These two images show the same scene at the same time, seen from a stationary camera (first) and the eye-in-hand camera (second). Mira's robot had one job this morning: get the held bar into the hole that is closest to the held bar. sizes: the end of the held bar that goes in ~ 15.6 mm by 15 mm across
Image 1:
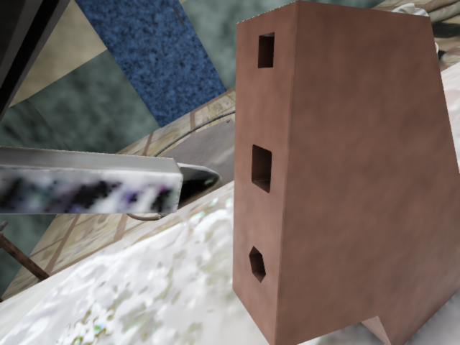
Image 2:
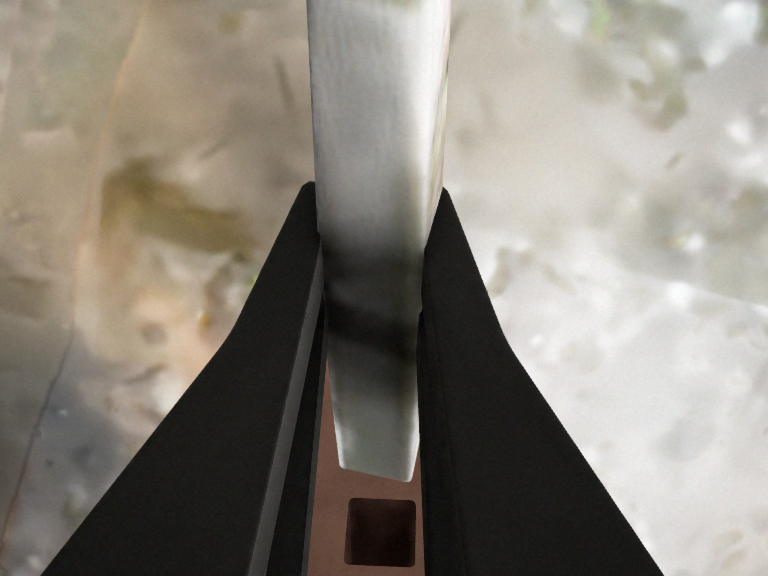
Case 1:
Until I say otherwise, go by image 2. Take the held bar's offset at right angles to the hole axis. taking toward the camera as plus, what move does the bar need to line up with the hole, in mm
+3 mm

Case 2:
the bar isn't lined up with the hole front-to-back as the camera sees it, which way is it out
back, away from the camera

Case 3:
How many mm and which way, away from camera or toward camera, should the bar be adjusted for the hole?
3 mm toward the camera.

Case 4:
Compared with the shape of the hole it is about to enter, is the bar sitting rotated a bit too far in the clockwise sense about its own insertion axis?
Yes

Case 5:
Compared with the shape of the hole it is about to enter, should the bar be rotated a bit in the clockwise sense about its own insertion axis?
No

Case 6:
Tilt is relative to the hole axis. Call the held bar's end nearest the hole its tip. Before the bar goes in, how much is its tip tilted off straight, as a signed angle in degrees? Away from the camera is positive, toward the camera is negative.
+9°

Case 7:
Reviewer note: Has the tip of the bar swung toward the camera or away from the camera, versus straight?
The tip has swung 9° away from the camera.

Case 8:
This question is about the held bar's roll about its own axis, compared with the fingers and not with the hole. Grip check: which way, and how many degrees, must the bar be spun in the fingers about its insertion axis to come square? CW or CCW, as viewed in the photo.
CCW 12°

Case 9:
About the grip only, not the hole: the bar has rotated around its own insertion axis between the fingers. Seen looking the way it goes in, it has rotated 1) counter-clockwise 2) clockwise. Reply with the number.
2
